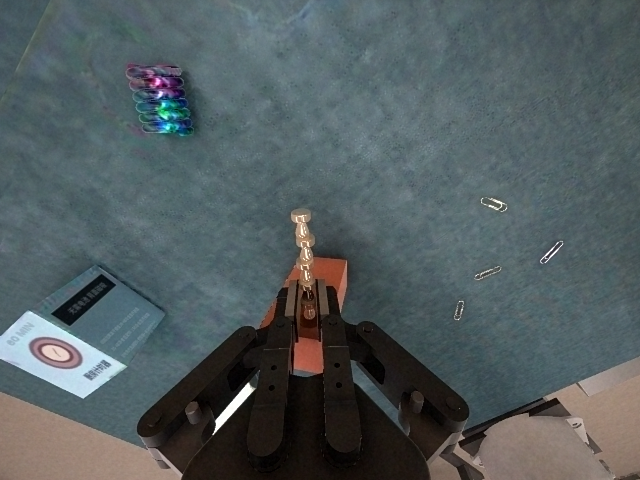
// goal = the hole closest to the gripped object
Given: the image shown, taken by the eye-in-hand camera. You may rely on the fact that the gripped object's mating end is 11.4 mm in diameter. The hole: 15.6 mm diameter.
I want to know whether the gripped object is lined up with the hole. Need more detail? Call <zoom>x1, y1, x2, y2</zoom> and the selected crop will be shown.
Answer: <zoom>260, 250, 360, 350</zoom>
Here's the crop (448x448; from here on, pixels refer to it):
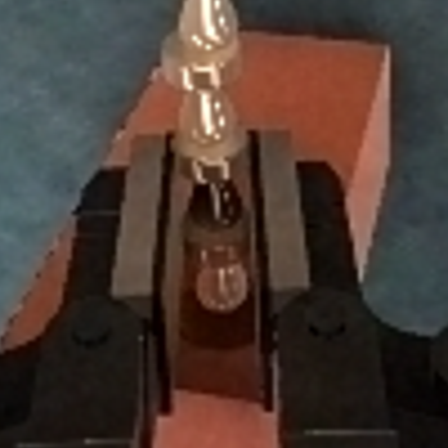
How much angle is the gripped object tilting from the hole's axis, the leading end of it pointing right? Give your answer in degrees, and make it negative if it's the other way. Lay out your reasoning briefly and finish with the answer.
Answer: Leading end at [222, 298]
50 mm back along its center line: [201, 39]
If it were straight, that would be at [204, 34]
The difference has a component of 2.8 px left
At about 7.02 px/mm, that's 2.8 / 7.02 = 0.4 mm
Its tail end leans asin(0.4 / 50) = 0° that way
Final answer: 0
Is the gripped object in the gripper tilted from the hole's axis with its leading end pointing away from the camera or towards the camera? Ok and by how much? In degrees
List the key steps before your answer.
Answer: If it were straight, the gripped object would be seen about 47° from end-on
It's seen about 45° from end-on
Its tail end leans 47 - 45 = 2° towards the camera, so its leading end points away from the camera
Final answer: 2° away
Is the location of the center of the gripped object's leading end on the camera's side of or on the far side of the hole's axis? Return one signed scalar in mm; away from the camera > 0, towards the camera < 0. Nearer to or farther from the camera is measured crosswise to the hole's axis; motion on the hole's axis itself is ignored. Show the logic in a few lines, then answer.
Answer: Leading end at [222, 298], hole at [225, 312]
Gap along the axis ≈ 0.2 mm
Pushed straight in, it lands at [222, 299]
Its miss has a component of 12.6 px away from the camera
Scale that way ≈ 4.44 px/mm
Offset = 12.6 / 4.44 = 2.8 mm
Final answer: +2.8
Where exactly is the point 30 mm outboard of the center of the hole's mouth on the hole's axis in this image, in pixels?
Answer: [215, 160]
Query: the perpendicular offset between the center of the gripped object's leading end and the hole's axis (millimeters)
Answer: 2.9
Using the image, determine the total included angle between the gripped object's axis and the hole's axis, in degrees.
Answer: 2
